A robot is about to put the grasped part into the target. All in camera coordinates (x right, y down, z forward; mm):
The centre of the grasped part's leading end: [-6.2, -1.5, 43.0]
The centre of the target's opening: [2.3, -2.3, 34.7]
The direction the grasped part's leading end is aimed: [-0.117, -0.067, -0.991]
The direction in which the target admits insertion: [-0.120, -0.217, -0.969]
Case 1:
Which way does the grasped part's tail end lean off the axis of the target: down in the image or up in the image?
up

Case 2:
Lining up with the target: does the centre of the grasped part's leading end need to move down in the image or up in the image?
down

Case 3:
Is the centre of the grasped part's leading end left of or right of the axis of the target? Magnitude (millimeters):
9.4 mm left
